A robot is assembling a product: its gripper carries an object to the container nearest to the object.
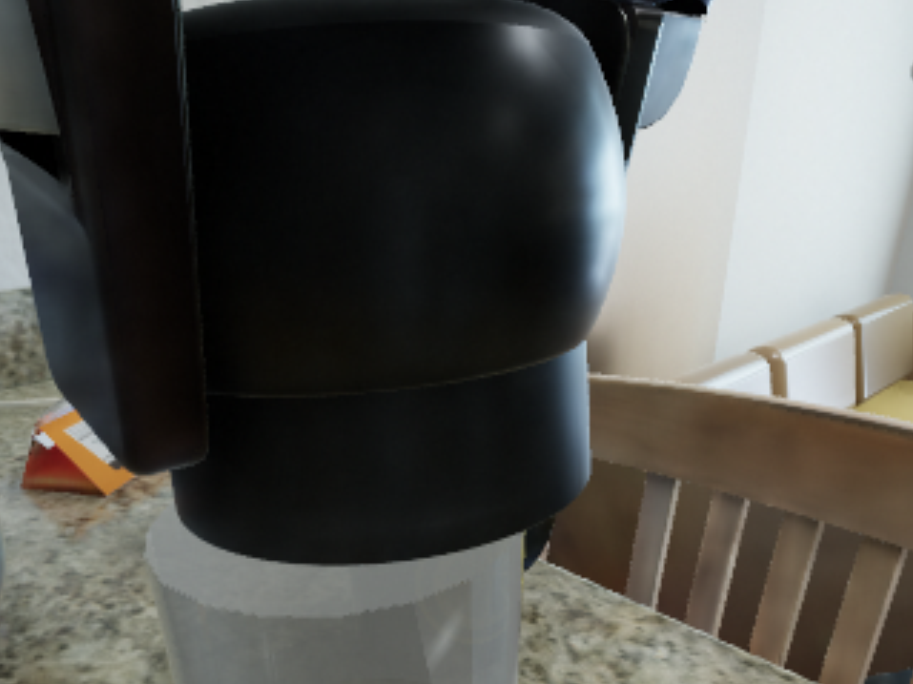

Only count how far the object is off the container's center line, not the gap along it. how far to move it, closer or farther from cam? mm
closer, 4.3 mm
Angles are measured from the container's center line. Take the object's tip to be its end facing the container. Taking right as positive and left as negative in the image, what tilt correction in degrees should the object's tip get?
-2°
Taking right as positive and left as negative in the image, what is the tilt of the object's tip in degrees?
2°
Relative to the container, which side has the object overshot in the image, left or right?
Right
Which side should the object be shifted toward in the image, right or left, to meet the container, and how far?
Left, 5.9 mm
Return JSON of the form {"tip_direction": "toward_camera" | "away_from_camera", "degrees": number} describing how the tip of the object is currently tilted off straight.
{"tip_direction": "toward_camera", "degrees": 3}
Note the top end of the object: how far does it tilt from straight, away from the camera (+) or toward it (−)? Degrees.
3°
